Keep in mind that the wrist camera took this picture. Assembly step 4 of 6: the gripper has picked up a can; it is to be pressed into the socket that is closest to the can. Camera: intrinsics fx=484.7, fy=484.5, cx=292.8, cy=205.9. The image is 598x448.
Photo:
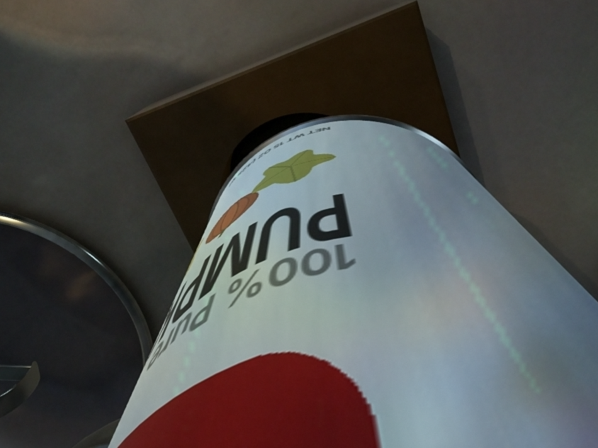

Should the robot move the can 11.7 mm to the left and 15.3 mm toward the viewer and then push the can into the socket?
No. That move goes the wrong way. Shift the can 11.7 mm to the left and 15.3 mm away from the viewer. Then slide it straight in.
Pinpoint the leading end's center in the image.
[347, 254]
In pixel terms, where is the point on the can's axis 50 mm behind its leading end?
[370, 390]
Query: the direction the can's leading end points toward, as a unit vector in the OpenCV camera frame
[0.02, -0.38, 0.92]
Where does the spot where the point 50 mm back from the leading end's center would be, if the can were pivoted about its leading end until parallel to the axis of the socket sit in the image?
[374, 388]
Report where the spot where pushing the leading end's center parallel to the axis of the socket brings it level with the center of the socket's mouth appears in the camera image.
[328, 162]
